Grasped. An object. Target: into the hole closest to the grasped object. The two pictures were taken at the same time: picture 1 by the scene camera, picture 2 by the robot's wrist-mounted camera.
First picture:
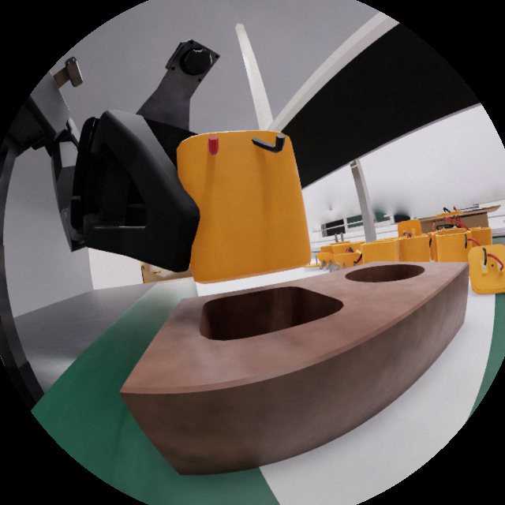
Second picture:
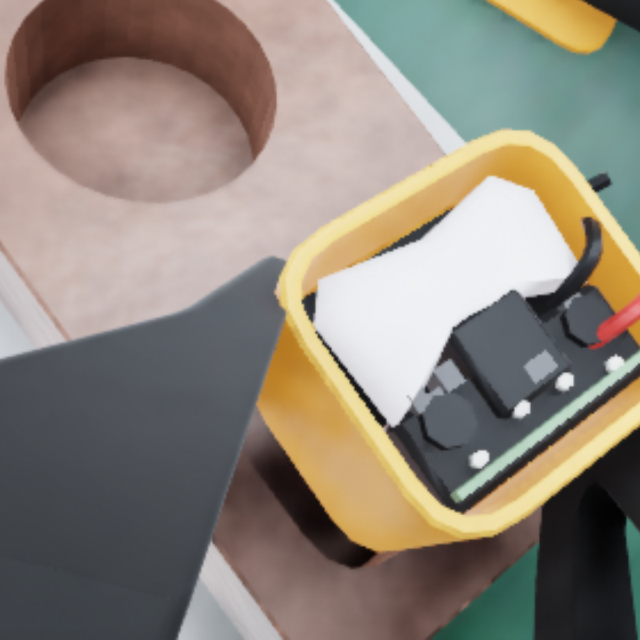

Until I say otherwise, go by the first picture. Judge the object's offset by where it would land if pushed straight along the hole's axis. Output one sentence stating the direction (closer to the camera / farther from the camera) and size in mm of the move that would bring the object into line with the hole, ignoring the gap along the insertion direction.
Move it 1.1 mm closer to the camera.
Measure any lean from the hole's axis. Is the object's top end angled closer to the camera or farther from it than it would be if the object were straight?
It's angled farther from the camera.
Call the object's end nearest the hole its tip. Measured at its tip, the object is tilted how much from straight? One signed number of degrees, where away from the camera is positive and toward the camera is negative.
-2°
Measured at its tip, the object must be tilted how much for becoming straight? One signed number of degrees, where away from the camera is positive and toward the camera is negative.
+2°
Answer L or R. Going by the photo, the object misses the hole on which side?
L
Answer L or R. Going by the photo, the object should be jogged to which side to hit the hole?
R
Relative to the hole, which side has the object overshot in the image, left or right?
Left
